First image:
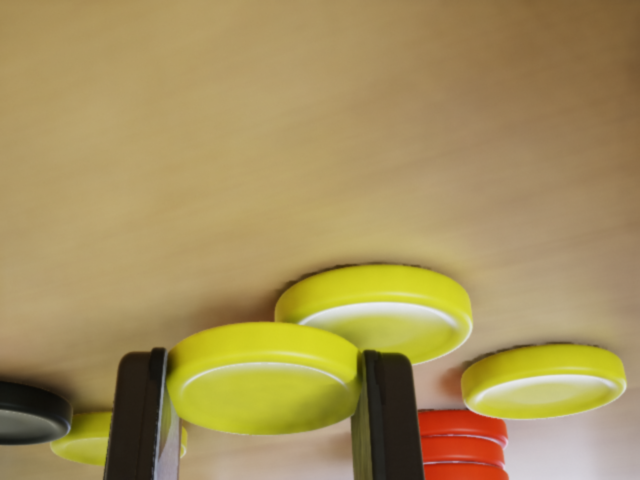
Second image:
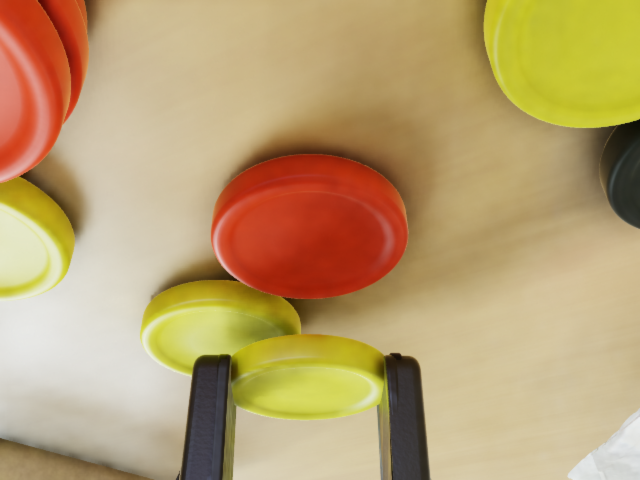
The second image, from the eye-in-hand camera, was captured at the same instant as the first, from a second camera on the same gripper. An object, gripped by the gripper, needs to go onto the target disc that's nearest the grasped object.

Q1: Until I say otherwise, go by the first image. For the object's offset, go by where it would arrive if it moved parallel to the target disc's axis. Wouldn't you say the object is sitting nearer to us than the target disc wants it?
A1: Yes
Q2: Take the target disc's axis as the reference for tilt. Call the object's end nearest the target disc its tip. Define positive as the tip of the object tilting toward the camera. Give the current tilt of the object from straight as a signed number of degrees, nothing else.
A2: -5
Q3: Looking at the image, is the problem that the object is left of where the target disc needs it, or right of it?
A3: It's left of it.
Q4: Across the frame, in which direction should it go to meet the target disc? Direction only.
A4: right
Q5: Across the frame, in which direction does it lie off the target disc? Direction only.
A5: left
